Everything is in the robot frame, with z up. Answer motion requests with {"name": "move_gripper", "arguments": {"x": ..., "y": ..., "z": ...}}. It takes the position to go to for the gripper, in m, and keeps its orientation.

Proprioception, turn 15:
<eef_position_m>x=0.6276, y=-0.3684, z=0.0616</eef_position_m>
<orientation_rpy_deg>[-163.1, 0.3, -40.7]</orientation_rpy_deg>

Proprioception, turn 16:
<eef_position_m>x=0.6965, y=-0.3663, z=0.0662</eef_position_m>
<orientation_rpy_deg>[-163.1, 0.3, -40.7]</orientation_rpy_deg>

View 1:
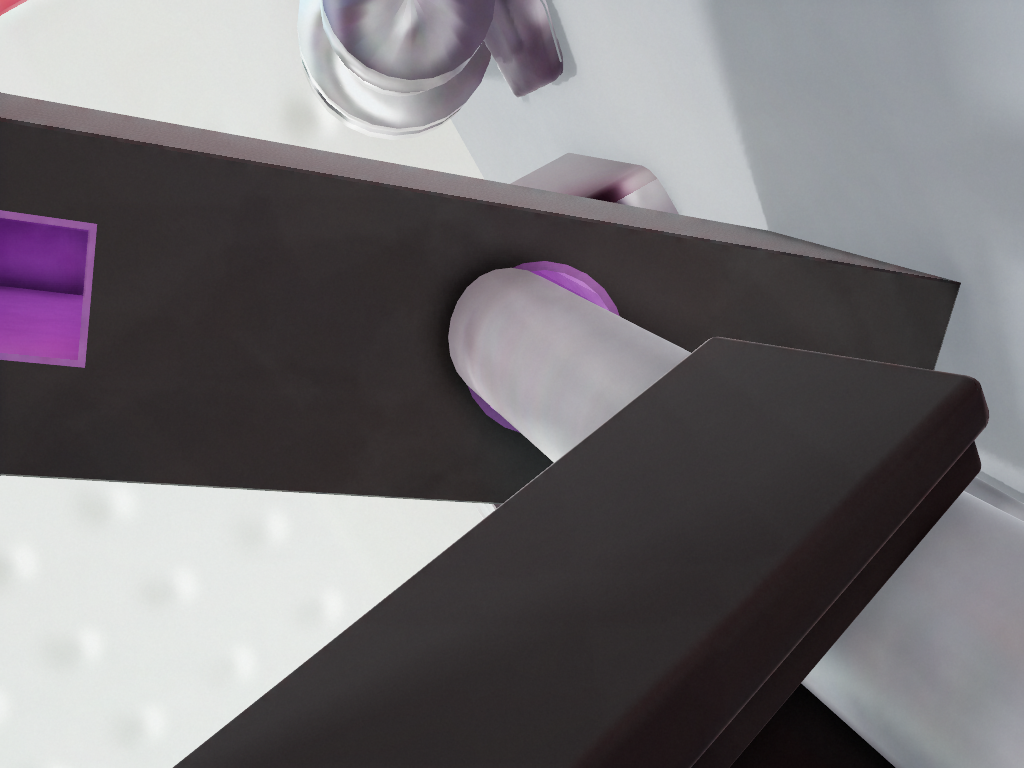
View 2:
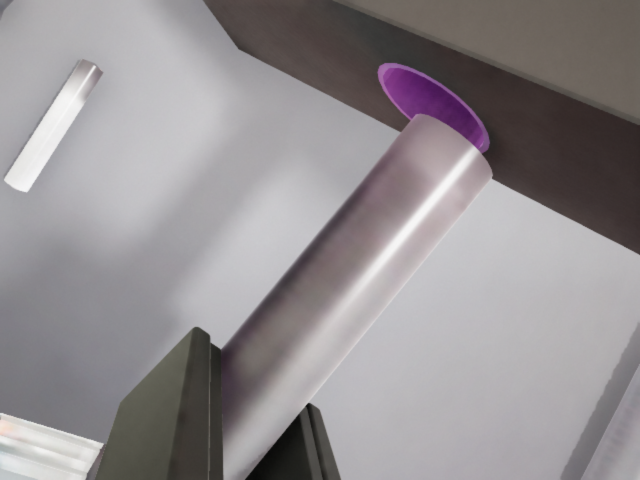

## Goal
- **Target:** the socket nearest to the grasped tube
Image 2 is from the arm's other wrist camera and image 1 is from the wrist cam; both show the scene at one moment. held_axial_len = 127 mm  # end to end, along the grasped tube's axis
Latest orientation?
[-163.1, 0.3, -40.7]
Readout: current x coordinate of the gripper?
0.6965
